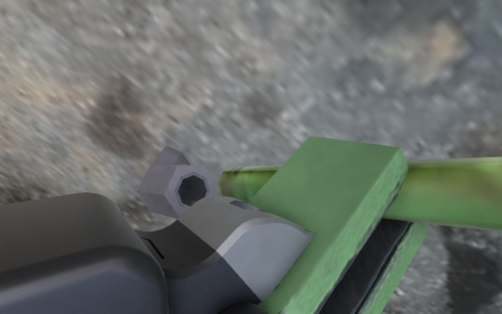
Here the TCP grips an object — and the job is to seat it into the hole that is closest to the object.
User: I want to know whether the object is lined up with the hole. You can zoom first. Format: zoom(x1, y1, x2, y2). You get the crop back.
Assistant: zoom(130, 100, 270, 240)
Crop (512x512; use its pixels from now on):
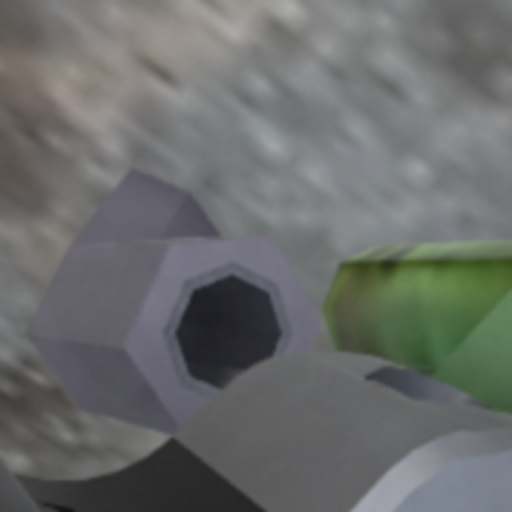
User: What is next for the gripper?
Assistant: Tilt the object's back end 4° nearer to the camera, pivoting on its leading end. Shift the object 3.8 mm toward the bottom of the picture and 3.9 mm further from the camera. Then push it straight in.
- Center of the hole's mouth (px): [230, 333]
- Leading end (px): [365, 309]
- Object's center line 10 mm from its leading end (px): [433, 312]
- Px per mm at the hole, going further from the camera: 7.0
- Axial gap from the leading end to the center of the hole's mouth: 35.0 mm
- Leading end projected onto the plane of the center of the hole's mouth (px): [205, 301]
